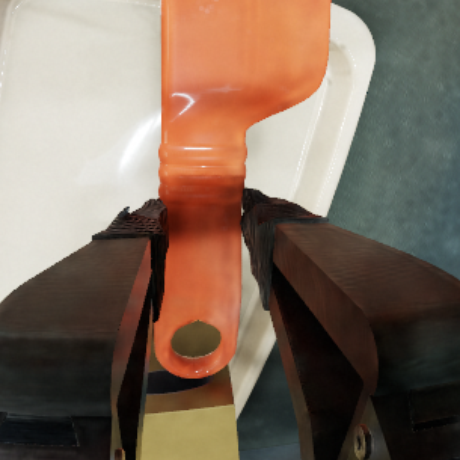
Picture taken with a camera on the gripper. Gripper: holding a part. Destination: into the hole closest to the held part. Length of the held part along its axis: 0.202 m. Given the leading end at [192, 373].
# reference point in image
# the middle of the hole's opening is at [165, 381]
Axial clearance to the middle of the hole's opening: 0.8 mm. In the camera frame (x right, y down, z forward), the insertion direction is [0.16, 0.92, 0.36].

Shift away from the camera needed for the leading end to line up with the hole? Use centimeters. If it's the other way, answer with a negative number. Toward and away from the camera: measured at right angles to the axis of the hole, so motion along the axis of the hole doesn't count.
-0.09
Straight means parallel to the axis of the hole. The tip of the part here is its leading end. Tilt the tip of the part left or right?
Right
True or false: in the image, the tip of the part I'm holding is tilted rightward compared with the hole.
False
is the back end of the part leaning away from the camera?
no
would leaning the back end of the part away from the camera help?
yes
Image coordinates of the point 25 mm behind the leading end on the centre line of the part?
[197, 314]
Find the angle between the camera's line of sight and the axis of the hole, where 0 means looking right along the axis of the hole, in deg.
46.7
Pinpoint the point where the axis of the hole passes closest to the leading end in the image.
[165, 379]
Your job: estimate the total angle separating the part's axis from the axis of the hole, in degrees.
10.2
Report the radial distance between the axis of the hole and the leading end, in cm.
0.88
